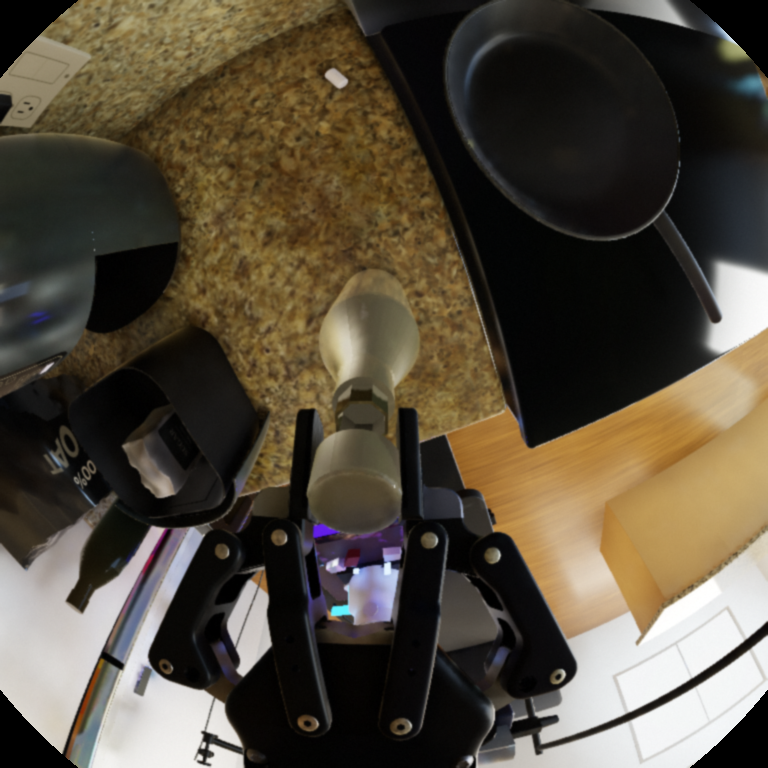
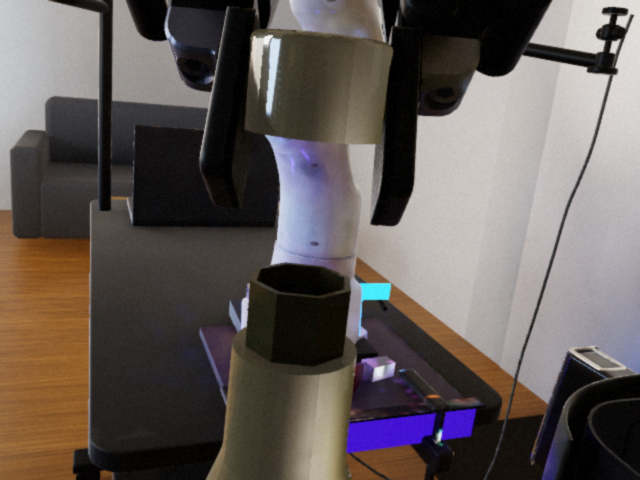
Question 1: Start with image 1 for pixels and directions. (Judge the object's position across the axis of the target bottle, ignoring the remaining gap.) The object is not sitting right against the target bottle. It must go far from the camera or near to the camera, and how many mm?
Far from the camera, by 5 mm.

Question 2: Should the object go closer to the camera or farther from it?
Farther

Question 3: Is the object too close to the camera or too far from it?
Too close
